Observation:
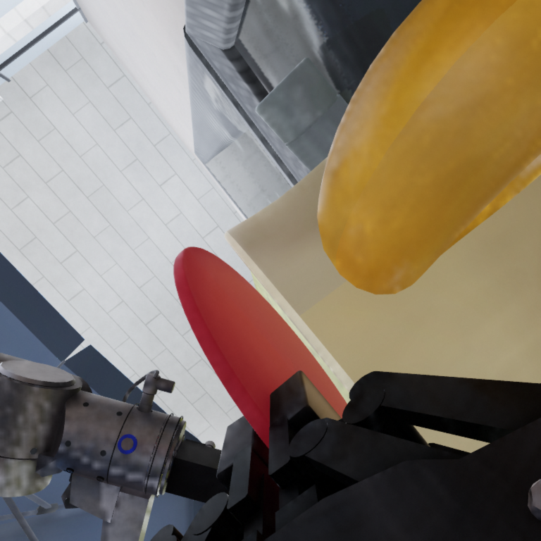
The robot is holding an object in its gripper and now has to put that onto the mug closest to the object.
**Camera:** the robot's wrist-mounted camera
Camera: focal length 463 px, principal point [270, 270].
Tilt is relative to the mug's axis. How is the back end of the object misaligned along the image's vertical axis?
Tilted up

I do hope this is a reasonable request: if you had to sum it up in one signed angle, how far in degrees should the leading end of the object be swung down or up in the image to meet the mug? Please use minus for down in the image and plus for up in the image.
+2°

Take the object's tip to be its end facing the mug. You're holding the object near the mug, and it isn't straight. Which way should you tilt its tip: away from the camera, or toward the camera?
away

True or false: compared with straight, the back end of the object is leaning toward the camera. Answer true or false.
false

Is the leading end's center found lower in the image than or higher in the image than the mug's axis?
Higher

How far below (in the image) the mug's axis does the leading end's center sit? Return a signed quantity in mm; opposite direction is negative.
-3.9
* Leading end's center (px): [294, 371]
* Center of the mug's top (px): [326, 363]
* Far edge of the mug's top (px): [324, 362]
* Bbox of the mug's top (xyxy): [222, 235, 447, 514]
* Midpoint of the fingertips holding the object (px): [288, 413]
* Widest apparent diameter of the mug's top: 359 px
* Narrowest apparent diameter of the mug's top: 3 px
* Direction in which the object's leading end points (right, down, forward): [0.77, -0.63, -0.11]
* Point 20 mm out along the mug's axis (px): [270, 409]
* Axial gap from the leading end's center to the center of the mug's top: 8.1 mm
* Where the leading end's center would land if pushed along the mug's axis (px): [316, 352]
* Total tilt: 8°
